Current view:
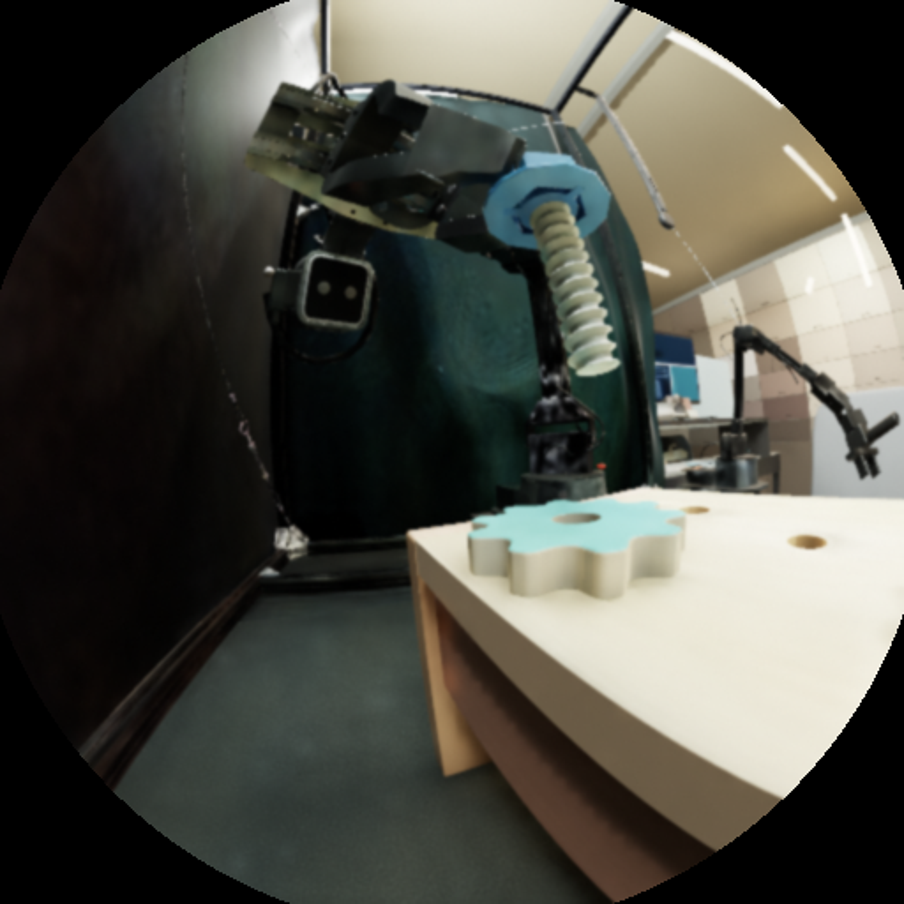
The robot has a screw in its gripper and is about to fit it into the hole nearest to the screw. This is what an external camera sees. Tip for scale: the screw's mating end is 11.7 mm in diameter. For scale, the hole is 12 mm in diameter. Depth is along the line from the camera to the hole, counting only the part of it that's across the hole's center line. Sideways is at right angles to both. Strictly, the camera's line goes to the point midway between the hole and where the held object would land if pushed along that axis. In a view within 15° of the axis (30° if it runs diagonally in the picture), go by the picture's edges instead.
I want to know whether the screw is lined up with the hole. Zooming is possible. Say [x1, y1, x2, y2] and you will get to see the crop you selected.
[390, 160, 860, 630]
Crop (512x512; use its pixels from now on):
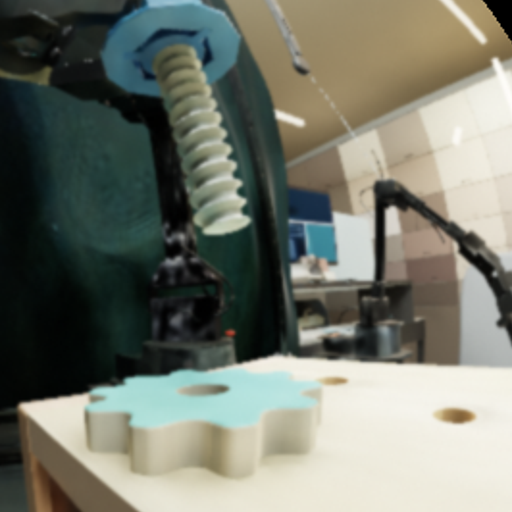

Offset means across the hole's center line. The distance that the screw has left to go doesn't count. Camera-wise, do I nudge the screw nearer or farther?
farther

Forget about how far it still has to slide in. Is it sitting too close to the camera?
Yes
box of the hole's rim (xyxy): [176, 383, 229, 395]
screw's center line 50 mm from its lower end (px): (170, 44)
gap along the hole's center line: 32.9 mm
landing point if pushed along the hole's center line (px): (238, 393)
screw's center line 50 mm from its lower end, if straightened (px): (183, 38)
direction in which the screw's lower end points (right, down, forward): [0.13, 0.99, -0.05]
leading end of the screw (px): (227, 229)
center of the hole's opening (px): (202, 389)
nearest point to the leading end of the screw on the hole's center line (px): (192, 238)

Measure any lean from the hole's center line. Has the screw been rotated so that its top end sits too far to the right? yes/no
no

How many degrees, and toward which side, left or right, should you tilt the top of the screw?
4 degrees, right
